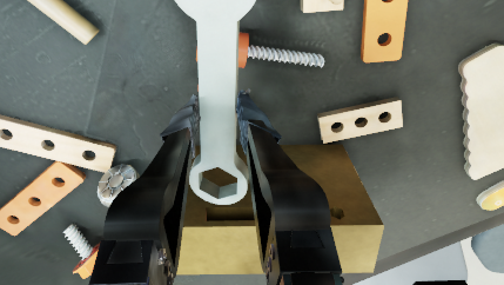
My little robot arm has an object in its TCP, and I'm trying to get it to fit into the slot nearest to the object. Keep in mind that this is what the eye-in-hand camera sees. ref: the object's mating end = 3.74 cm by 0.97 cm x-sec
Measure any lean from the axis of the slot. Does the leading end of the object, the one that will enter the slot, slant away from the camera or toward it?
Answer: away

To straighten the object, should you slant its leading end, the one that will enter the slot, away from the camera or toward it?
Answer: toward

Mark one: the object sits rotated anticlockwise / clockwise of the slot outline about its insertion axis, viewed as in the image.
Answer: clockwise

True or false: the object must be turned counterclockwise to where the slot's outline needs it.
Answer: True

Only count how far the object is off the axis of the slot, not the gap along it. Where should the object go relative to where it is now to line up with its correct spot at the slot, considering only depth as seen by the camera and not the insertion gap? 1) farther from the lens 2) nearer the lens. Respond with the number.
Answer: 1

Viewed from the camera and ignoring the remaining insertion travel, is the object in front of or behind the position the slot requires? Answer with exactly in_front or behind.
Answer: in_front

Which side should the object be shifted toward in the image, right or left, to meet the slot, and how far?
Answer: Right, 9 mm

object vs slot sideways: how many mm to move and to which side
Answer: 9 mm, right

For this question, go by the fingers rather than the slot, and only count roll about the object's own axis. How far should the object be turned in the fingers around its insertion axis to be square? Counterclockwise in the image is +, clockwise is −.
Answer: 9°

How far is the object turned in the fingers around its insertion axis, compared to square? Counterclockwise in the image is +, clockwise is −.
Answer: -9°
